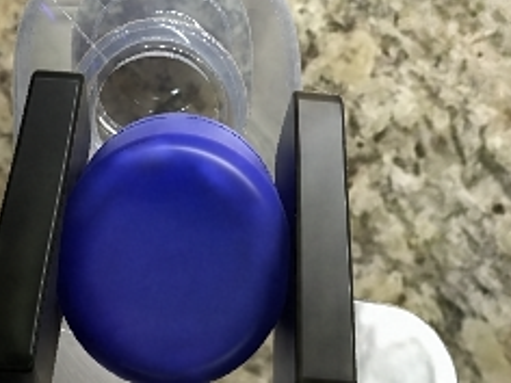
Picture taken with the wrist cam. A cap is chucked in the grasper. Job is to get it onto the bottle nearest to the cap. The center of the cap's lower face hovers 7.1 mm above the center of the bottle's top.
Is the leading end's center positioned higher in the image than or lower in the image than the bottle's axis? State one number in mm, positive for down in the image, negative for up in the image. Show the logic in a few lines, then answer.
Leading end at (175, 221), bottle at (155, 125)
Gap along the axis ≈ 7.1 mm
Pushed straight on, it lands at (175, 210)
Its miss has a component of 85.5 px down in the image
Scale that way ≈ 6.63 px/mm
Offset = 85.5 / 6.63 = 12.9 mm
Answer: 12.9
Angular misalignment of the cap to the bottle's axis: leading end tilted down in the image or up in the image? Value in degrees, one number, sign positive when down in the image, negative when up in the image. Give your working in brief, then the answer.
Leading end at (175, 221)
20 mm back along its center line: (172, 260)
If it were straight, that would be at (177, 260)
The difference has a component of 0.2 px down in the image
At about 8.51 px/mm, that's 0.2 / 8.51 = 0.0 mm
Its back end leans asin(0.0 / 20) = 0° that way
Answer: 0
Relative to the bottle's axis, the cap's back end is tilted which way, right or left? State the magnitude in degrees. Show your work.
Leading end at (175, 221)
20 mm back along its center line: (172, 260)
If it were straight, that would be at (177, 260)
The difference has a component of 4.4 px left
At about 8.0 px/mm, that's 4.4 / 8.0 = 0.6 mm
Its back end leans asin(0.6 / 20) = 2° that way, so its leading end points right
Answer: 2° left
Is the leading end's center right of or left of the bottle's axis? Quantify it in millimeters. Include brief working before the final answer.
Leading end at (175, 221), bottle at (155, 125)
Gap along the axis ≈ 7.1 mm
Pushed straight on, it lands at (175, 210)
Its miss has a component of 20.6 px right
Scale that way ≈ 6.35 px/mm
Offset = 20.6 / 6.35 = 3.2 mm
Answer: 3.2 mm right
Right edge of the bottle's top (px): (235, 124)
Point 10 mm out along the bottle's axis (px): (154, 133)
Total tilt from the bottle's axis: 2°
